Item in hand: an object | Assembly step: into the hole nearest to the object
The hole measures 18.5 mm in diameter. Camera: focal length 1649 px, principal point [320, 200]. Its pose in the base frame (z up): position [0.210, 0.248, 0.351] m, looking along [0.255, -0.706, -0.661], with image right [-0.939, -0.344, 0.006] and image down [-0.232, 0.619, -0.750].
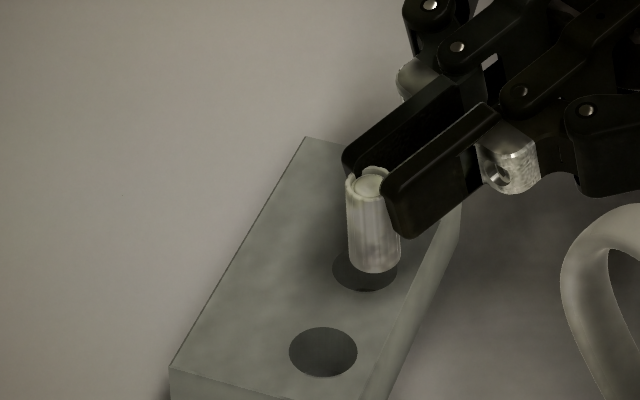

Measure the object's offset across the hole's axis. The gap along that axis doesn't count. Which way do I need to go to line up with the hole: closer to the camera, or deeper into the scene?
Deeper into the scene.
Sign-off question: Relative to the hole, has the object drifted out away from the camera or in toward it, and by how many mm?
In toward the camera, 7.1 mm
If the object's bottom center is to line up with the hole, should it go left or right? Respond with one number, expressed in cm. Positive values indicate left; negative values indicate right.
0.27
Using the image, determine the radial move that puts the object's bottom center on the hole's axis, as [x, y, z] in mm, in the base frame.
[4.7, -6.0, 0.0]
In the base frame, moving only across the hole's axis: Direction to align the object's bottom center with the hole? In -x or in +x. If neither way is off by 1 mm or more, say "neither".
+x
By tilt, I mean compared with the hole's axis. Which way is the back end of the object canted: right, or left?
It's canted left.
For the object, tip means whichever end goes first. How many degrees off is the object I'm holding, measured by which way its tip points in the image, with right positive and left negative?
4.1°
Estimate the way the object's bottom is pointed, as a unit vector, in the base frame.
[-0.05, -0.09, -1.00]
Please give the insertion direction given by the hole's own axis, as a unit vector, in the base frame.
[0.00, 0.00, -1.00]
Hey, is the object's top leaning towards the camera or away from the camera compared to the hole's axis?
towards
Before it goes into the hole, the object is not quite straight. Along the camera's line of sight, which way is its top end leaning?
Toward the camera
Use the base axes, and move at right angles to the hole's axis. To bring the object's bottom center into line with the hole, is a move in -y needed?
yes
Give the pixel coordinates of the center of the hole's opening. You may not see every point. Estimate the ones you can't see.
[364, 268]
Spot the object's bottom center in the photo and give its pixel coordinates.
[374, 254]
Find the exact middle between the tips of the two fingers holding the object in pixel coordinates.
[373, 198]
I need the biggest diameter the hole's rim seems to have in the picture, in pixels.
65
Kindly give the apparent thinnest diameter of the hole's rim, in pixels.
45
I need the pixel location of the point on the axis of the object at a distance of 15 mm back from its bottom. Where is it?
[372, 216]
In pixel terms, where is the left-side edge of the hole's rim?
[331, 267]
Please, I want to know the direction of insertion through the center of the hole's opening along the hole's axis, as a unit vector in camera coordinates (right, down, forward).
[-0.01, 0.75, 0.66]
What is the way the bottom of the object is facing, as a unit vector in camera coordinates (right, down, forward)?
[0.07, 0.70, 0.71]
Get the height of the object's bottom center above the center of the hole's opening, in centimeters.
1.23
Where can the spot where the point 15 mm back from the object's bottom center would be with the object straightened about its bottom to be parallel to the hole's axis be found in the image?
[376, 214]
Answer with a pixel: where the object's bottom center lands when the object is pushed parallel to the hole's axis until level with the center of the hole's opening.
[373, 286]
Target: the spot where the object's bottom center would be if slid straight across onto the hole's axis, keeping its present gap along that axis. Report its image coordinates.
[365, 236]
